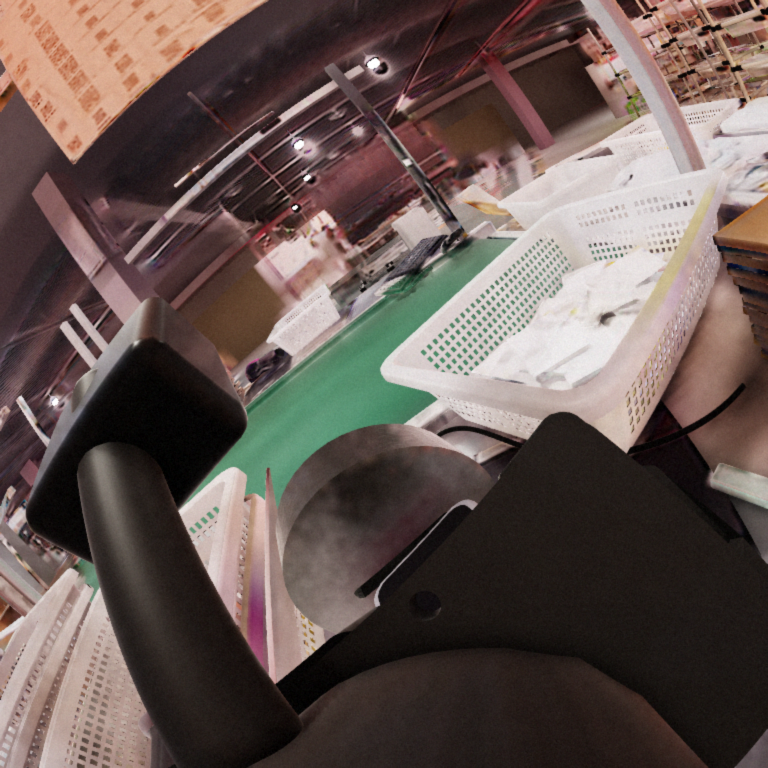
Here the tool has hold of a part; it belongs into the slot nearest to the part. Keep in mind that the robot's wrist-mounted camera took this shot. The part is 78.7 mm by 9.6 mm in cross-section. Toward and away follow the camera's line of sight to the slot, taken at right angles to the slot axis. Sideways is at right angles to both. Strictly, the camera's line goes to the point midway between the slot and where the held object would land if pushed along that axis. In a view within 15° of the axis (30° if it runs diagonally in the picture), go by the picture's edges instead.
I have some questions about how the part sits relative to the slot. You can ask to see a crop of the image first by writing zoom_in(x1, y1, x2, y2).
zoom_in(280, 370, 560, 650)
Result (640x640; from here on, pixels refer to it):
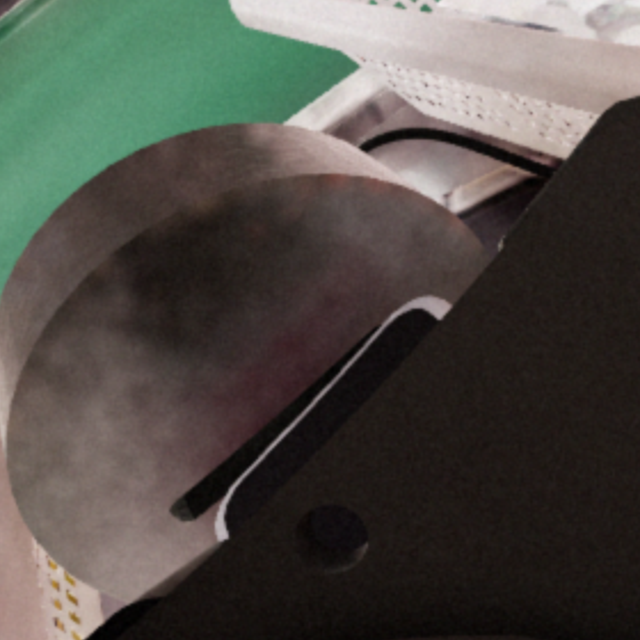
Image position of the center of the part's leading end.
(322, 407)
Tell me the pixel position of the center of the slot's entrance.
(283, 428)
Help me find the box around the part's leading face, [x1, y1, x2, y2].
[229, 308, 414, 499]
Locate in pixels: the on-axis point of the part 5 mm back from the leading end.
(328, 416)
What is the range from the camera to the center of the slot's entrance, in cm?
24.6 cm
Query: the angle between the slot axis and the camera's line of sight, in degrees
42.9°
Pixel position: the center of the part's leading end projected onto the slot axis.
(309, 466)
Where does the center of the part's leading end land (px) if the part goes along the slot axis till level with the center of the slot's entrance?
(294, 370)
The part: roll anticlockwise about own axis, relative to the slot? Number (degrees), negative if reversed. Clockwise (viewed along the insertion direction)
6.0
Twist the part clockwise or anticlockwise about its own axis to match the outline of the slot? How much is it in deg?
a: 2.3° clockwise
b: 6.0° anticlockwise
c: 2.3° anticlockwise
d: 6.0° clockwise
d
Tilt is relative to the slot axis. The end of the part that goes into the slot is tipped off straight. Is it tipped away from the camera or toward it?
away
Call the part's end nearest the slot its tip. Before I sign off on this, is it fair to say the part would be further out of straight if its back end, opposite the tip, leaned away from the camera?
No
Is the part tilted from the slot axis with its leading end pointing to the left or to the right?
right
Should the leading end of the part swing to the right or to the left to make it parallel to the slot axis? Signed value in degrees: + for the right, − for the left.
-2.3
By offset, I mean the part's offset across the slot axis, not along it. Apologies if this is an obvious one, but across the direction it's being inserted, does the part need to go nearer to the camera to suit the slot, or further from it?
further
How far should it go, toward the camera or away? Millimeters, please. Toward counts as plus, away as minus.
-15.0 mm
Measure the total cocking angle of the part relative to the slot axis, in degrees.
12.1°
